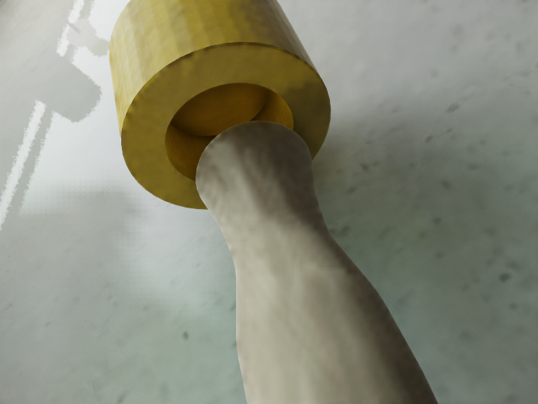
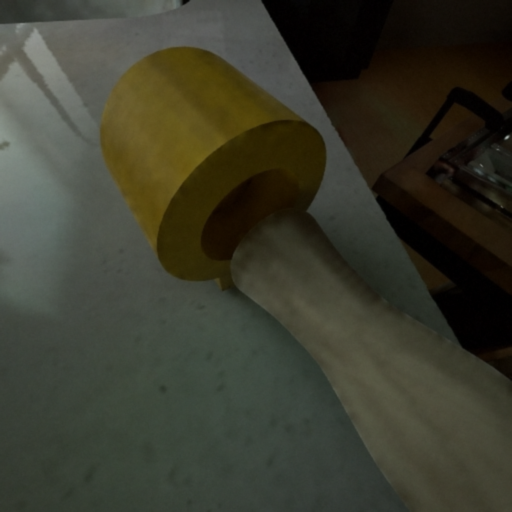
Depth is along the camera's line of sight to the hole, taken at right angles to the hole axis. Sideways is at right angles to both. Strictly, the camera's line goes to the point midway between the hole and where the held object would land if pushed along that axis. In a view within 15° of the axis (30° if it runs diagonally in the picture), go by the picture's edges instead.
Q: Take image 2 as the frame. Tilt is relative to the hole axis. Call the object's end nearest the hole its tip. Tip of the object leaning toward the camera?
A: No
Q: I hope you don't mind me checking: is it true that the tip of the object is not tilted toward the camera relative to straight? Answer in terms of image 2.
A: Yes
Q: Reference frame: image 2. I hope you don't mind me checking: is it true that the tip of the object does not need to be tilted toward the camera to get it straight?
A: No
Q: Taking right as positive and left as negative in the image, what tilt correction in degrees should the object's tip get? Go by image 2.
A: 3.5°
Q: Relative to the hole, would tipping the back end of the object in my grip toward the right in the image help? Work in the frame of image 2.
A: No
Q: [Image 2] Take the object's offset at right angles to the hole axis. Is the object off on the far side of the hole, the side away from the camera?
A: Yes
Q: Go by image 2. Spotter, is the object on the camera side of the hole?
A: No
